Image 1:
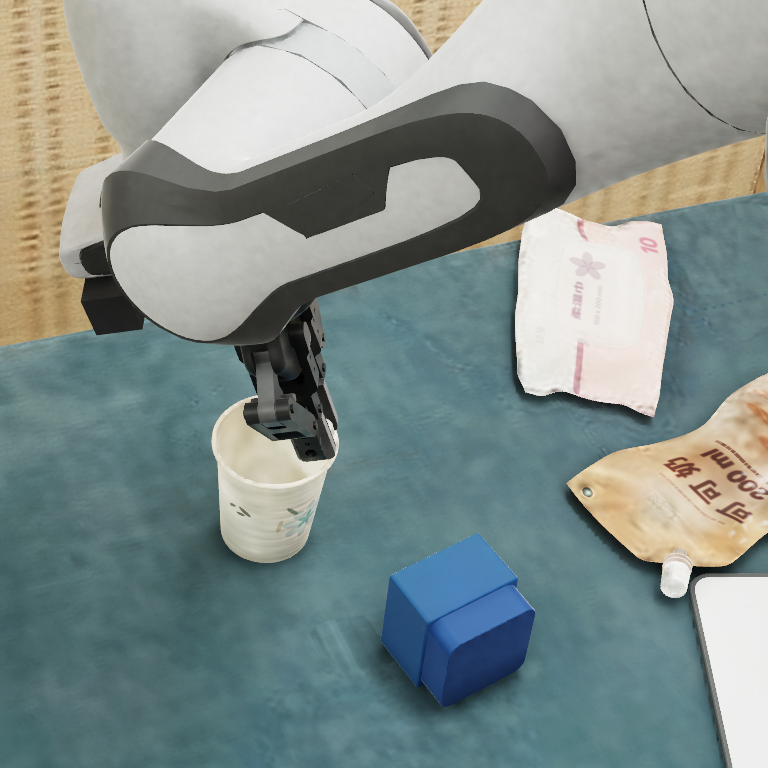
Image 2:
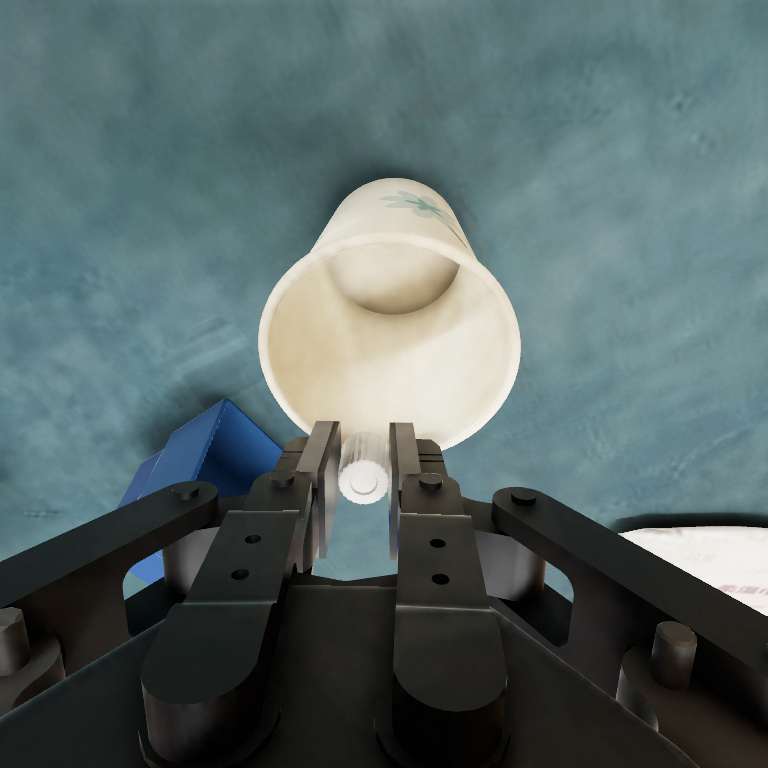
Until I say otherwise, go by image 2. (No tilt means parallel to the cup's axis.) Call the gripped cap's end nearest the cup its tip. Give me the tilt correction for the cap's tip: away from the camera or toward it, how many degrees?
Toward the camera, 14°

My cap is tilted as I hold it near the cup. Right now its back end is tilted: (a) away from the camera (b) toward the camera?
b

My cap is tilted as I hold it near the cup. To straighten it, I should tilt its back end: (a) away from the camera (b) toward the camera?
a

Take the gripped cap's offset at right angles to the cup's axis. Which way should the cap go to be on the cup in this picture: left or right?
right

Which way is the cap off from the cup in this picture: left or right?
left

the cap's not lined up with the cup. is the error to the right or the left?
to the left

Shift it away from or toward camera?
Toward
